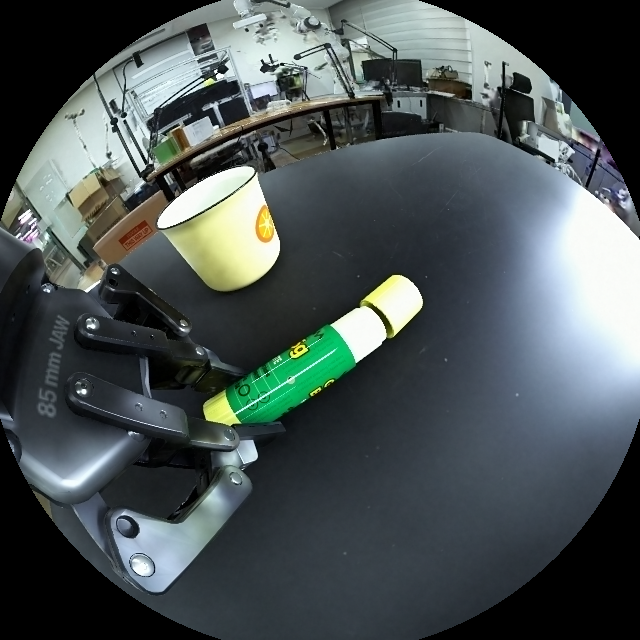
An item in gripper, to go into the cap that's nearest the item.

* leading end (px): (373, 323)
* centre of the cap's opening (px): (376, 319)
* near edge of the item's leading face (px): (379, 317)
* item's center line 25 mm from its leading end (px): (340, 345)
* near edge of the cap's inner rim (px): (383, 313)
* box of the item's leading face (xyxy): [360, 305, 386, 339]
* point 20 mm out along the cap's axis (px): (353, 340)
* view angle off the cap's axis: 67 deg
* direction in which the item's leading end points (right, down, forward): [0.82, -0.52, 0.22]
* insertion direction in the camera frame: [0.76, -0.61, 0.21]
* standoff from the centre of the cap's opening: 0.0037 m
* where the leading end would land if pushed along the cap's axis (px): (377, 319)
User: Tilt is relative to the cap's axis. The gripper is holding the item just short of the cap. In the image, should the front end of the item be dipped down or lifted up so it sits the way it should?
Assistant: up
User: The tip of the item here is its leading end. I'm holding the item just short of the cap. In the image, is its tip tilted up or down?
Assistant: Down
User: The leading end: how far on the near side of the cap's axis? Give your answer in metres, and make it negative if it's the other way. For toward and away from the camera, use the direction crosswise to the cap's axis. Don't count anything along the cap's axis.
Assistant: 0.0019
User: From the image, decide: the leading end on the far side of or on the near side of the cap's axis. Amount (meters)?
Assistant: 0.0019 m to the near side
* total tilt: 6 deg
